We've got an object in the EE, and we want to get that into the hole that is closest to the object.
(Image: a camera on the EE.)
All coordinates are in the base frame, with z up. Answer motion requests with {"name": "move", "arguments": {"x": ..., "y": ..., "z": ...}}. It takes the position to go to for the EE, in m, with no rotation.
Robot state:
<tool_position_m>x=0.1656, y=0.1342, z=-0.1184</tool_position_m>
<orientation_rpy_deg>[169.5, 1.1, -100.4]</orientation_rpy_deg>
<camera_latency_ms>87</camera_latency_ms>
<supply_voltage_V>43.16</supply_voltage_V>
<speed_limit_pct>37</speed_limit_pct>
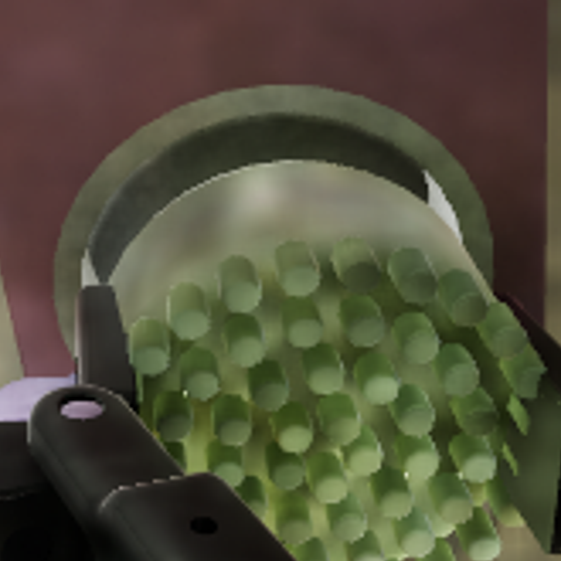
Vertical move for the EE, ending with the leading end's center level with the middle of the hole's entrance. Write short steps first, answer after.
Now at x=0.1656, y=0.1342, z=-0.1184
Move by x=0.0000, y=0.0000, z=-0.0010
x: 0.1656 + 0.0000 = 0.1656
y: 0.1342 + 0.0000 = 0.1342
z: -0.1184 - 0.0010 = -0.1194
=> {"name": "move", "arguments": {"x": 0.1656, "y": 0.1342, "z": -0.1194}}
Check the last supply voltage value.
43.16 V
